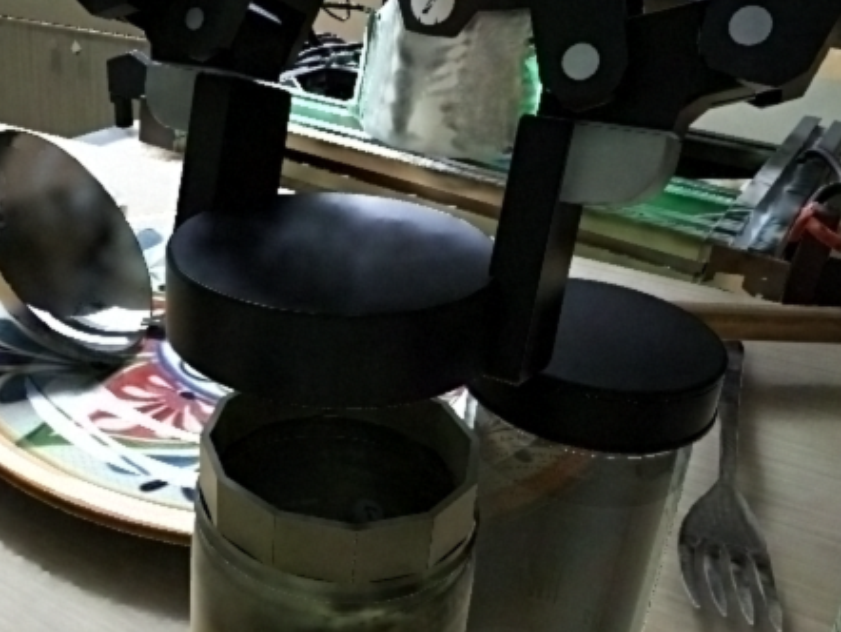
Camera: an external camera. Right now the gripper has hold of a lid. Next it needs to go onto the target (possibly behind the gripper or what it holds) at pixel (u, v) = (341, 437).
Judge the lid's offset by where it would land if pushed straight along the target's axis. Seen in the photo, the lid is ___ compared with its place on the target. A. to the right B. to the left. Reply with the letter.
B
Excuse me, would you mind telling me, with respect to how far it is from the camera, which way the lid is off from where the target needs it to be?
Too far from the camera
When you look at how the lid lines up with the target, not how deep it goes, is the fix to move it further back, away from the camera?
No
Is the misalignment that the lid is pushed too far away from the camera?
Yes
